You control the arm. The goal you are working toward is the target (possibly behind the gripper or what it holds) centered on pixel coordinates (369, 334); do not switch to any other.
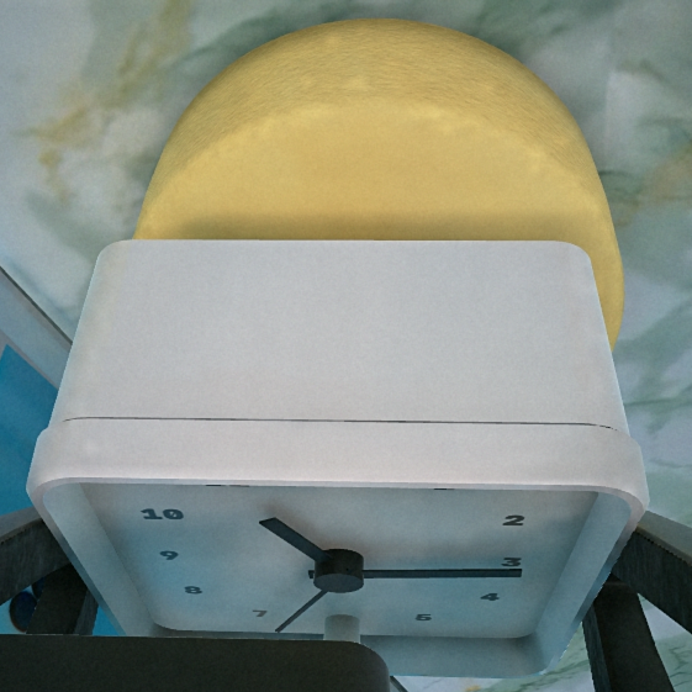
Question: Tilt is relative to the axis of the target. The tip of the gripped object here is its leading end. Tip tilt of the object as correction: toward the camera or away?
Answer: As correction, the tip should be tilted 12° away from the camera.
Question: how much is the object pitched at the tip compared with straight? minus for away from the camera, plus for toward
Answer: +12°
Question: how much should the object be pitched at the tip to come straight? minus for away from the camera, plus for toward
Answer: -12°
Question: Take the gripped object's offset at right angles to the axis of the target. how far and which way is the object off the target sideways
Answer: 4.6 mm left
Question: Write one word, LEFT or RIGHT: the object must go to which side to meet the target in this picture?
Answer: RIGHT
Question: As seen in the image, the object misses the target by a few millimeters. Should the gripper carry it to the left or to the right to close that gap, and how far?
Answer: To the right, 4.6 mm
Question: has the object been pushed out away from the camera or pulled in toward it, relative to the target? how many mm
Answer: pulled in toward the camera, 6.3 mm
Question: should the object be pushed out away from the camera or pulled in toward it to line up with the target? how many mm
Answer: pushed out away from the camera, 6.3 mm
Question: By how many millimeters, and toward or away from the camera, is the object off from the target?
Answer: 6.3 mm toward the camera.
